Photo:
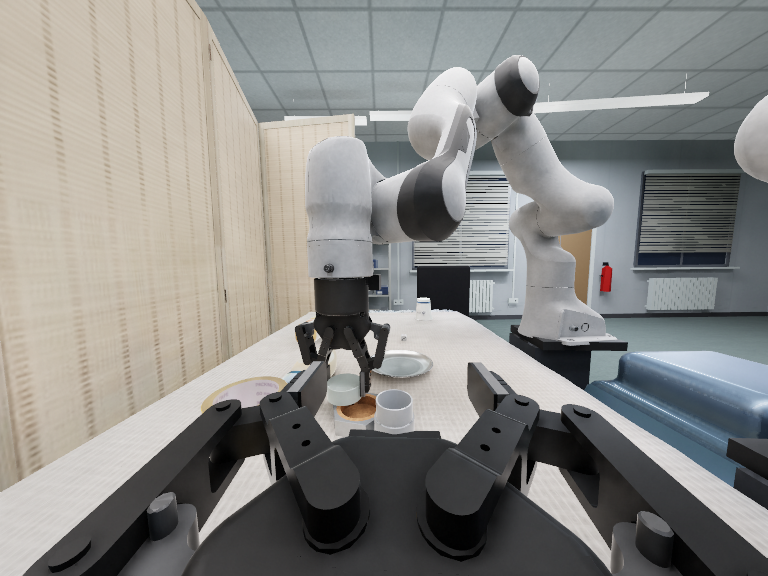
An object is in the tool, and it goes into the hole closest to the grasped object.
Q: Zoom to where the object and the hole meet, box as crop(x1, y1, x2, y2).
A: crop(290, 350, 400, 460)
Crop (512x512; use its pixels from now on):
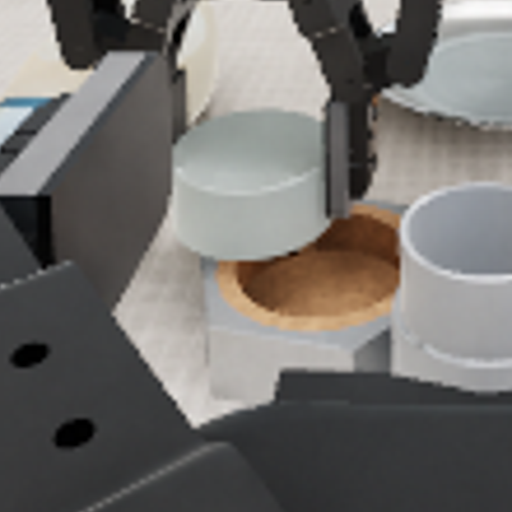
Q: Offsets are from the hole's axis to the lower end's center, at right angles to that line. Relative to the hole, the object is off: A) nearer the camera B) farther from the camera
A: B
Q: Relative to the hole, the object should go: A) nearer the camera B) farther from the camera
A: A
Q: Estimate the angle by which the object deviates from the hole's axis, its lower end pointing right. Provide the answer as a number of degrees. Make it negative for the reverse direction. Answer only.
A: 0
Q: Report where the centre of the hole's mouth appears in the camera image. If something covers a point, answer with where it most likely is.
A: [324, 260]
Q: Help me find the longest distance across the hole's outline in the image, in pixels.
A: 178
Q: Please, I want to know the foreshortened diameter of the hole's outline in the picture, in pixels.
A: 105
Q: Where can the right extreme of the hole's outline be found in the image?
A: [411, 251]
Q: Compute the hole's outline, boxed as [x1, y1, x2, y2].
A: [235, 211, 412, 317]
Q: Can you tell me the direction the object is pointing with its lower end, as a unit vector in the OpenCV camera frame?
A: [0.01, 0.99, 0.11]
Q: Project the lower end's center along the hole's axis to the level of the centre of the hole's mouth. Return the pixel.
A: [256, 224]
